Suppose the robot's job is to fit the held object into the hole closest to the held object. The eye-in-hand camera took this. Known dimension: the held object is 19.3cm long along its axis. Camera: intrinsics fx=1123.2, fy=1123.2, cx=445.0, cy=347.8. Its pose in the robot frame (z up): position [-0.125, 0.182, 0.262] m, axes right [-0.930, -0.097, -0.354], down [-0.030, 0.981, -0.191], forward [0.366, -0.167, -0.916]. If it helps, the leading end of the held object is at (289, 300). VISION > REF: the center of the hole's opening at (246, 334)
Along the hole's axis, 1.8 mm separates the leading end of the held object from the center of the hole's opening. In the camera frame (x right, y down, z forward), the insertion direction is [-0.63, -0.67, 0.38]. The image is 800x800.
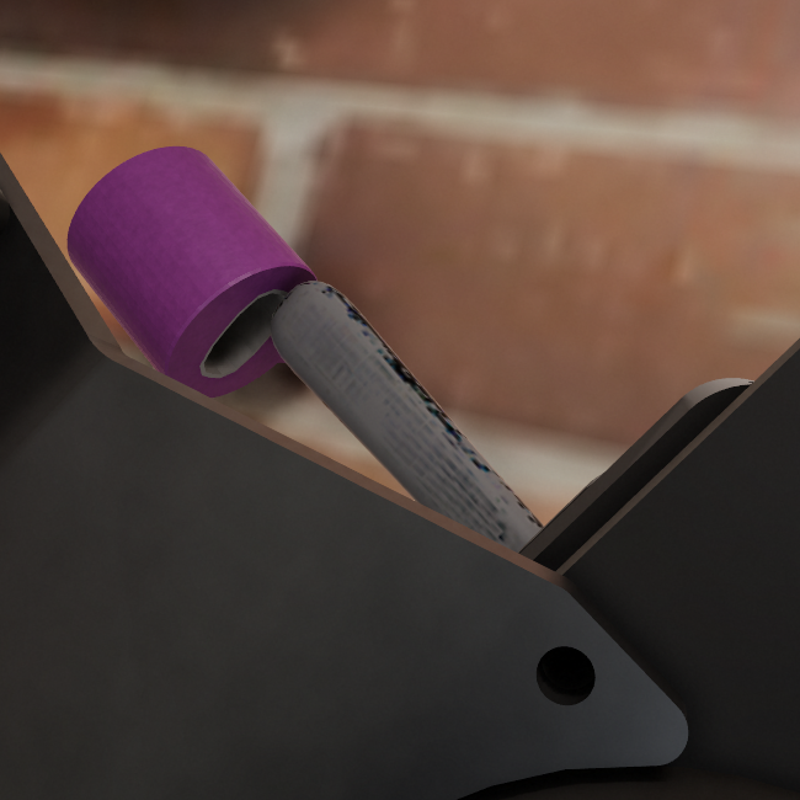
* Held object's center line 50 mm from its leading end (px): (477, 510)
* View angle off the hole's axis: 60°
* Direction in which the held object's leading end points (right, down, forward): [-0.64, -0.67, 0.39]
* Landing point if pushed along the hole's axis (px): (283, 293)
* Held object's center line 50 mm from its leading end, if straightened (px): (476, 512)
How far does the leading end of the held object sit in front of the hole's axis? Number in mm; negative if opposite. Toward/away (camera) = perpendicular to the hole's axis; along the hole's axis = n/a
3
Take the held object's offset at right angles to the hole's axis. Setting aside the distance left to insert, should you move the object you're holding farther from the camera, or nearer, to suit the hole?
Farther
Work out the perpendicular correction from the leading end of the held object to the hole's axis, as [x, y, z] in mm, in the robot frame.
[6.5, 7.3, -0.2]
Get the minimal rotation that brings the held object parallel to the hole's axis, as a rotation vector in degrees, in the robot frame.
[0, 0, 0]
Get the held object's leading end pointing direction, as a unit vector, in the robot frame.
[0.75, -0.66, -0.01]
